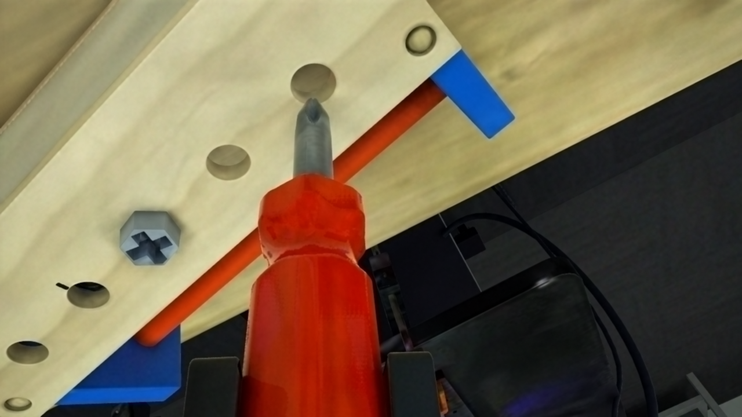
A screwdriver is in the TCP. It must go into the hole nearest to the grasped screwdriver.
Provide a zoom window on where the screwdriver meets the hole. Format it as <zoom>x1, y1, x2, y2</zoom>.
<zoom>210, 20, 370, 180</zoom>
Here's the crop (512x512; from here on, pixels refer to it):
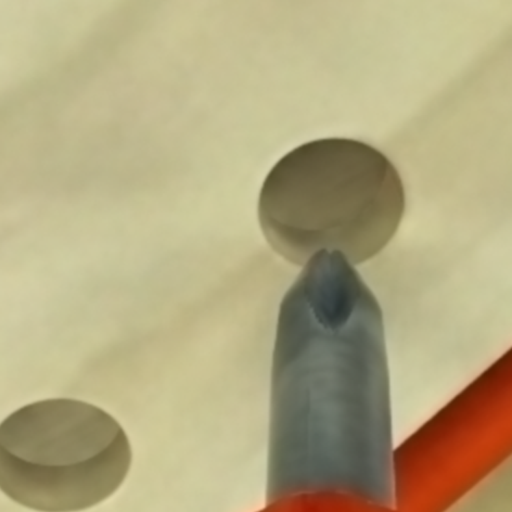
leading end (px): (329, 266)
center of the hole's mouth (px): (331, 207)
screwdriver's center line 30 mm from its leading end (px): (330, 447)
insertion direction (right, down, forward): [-0.24, -0.62, 0.75]
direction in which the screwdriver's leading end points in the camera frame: [-0.08, -0.64, 0.76]
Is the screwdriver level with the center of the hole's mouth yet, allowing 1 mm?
no
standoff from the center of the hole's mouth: 14 mm
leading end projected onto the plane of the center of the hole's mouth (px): (307, 201)
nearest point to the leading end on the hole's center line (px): (355, 272)
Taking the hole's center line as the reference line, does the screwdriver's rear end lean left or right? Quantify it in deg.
left, 9 deg
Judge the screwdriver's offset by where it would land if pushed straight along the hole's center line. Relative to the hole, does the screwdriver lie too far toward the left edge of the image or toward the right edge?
It lies too far toward the left edge.
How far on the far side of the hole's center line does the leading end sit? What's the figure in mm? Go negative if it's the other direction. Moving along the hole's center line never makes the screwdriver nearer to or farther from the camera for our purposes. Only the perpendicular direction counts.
-2
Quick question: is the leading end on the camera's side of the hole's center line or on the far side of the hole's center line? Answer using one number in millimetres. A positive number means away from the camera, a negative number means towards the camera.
-2
